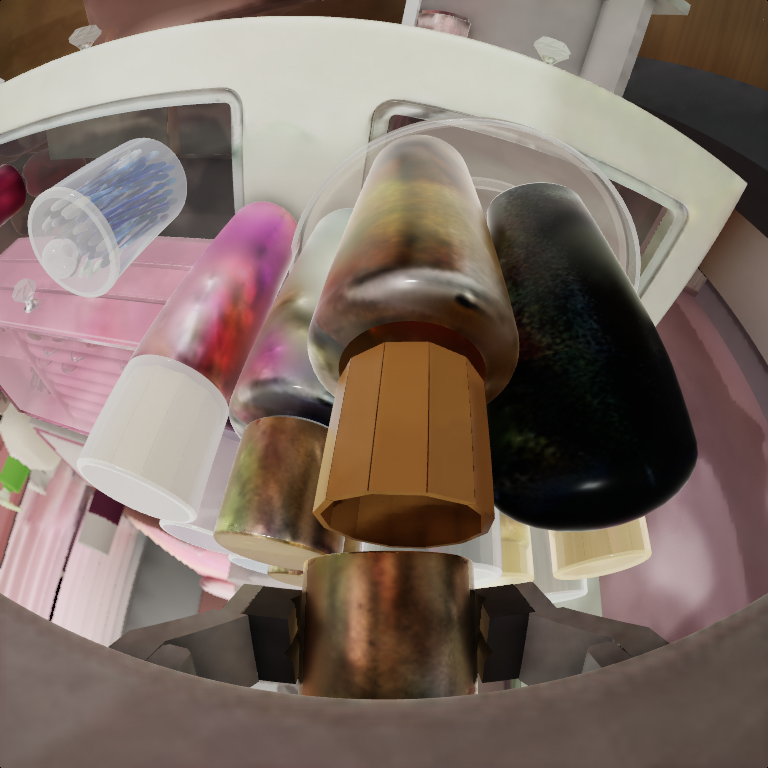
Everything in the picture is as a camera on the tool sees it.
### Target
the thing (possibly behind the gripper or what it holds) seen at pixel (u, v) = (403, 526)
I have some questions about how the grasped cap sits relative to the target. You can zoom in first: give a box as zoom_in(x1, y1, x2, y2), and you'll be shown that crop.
zoom_in(230, 390, 570, 730)
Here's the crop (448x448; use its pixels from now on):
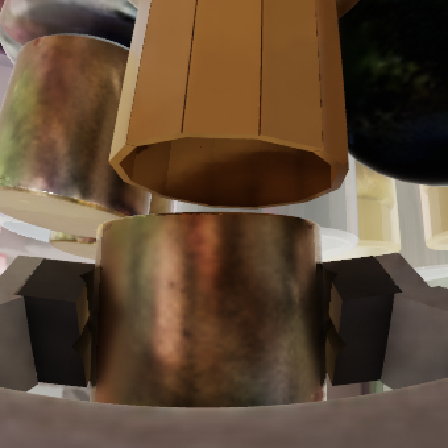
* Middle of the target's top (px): (228, 179)
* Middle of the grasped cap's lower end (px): (208, 235)
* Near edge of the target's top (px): (234, 133)
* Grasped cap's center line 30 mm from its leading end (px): (209, 396)
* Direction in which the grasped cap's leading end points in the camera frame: [0.00, -0.78, 0.62]
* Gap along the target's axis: 4.0 mm
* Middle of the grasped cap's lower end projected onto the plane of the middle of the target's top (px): (210, 214)
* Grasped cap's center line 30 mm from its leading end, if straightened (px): (195, 396)
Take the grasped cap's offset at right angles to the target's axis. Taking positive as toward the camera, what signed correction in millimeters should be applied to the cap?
+21.9 mm
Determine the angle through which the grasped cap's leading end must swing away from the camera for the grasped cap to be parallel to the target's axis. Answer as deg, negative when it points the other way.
1.2
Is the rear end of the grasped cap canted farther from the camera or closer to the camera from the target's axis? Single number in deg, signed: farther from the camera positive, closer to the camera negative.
1.2
